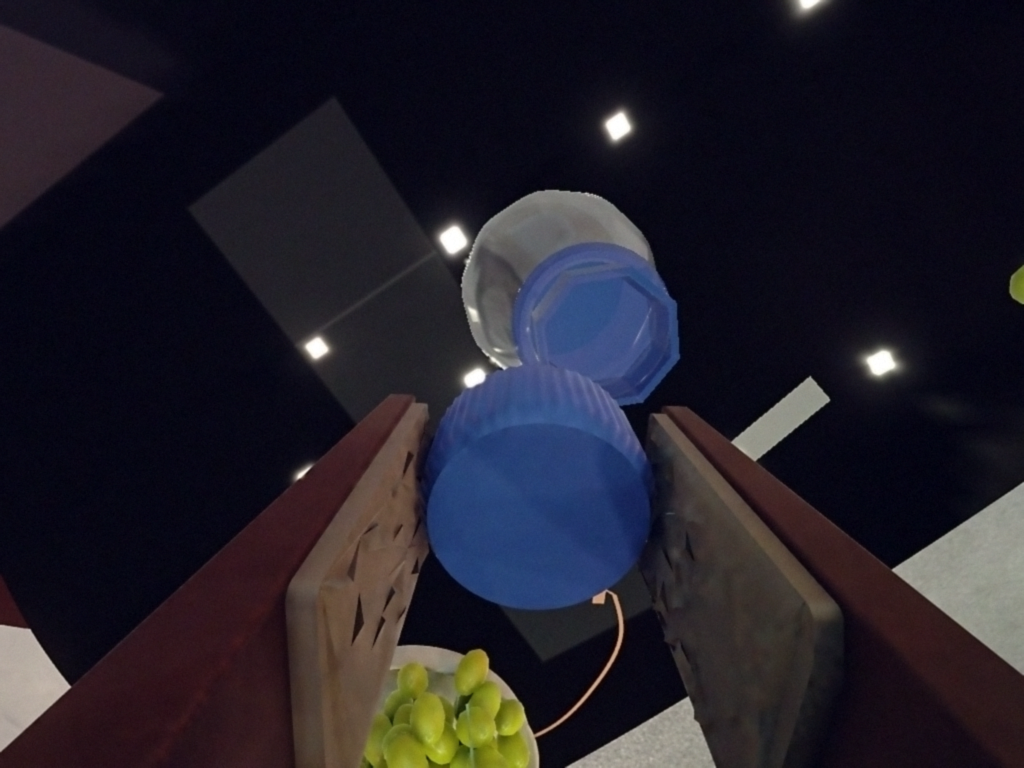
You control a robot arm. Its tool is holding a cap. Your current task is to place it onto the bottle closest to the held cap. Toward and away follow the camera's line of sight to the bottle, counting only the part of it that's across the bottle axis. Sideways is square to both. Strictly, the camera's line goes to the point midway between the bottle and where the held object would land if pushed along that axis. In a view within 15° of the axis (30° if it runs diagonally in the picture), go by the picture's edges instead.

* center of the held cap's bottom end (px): (533, 458)
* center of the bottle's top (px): (608, 341)
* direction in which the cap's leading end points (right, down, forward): [0.01, -0.35, 0.94]
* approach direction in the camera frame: [-0.01, -0.28, 0.96]
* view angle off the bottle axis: 17 deg
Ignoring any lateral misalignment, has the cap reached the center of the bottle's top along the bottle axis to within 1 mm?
no
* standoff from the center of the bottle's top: 11.9 mm
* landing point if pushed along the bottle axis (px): (529, 429)
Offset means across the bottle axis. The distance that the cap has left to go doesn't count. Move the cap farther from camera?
No
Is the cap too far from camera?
Yes
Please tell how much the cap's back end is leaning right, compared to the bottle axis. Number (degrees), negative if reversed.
-3
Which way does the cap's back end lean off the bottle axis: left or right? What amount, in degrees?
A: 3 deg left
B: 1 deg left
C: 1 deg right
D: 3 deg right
A
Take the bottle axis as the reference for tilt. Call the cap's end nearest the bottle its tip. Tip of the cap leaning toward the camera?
Yes
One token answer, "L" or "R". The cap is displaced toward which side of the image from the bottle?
L
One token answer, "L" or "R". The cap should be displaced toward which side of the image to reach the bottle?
R
